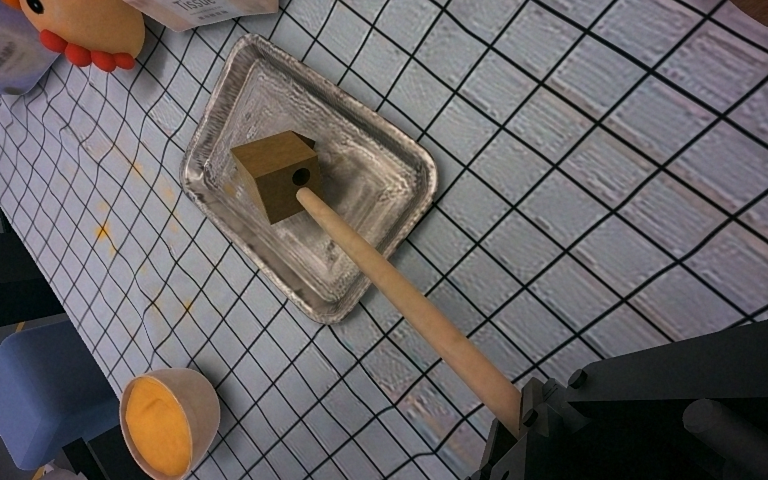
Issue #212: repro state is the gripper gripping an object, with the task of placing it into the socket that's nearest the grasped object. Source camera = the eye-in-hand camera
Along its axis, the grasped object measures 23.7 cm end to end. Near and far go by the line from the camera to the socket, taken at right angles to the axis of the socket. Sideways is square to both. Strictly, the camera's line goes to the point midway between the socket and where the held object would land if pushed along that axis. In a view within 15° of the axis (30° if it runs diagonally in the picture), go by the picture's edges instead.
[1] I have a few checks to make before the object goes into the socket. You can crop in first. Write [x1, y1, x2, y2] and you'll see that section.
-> [260, 150, 360, 250]
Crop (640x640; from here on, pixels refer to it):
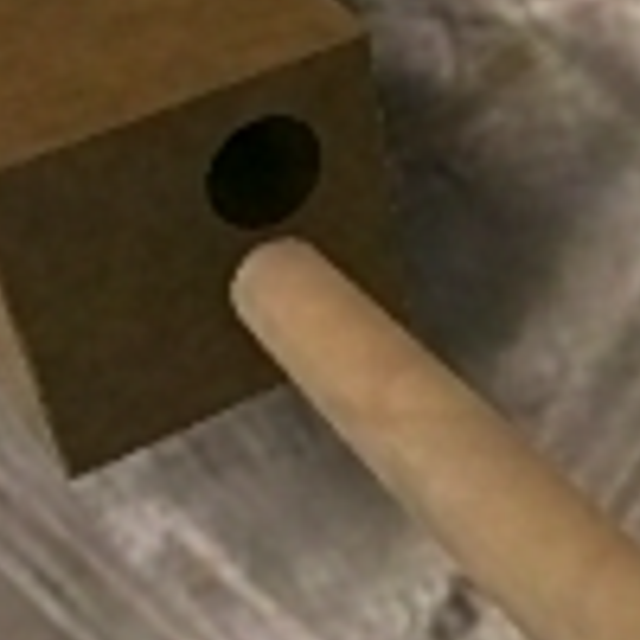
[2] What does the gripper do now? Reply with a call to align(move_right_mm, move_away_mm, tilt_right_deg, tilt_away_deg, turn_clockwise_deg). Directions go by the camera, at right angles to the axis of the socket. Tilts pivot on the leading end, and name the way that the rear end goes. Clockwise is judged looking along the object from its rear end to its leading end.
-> align(8.0, -0.2, -1, 7, 0)
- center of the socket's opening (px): [266, 173]
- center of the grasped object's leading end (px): [275, 281]
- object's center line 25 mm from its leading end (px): [377, 386]
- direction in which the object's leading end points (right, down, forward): [-0.60, -0.55, 0.58]
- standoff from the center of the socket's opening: 14 mm
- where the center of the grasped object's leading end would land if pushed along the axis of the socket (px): [217, 219]
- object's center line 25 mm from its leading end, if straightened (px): [388, 401]
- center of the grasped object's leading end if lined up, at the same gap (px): [325, 234]
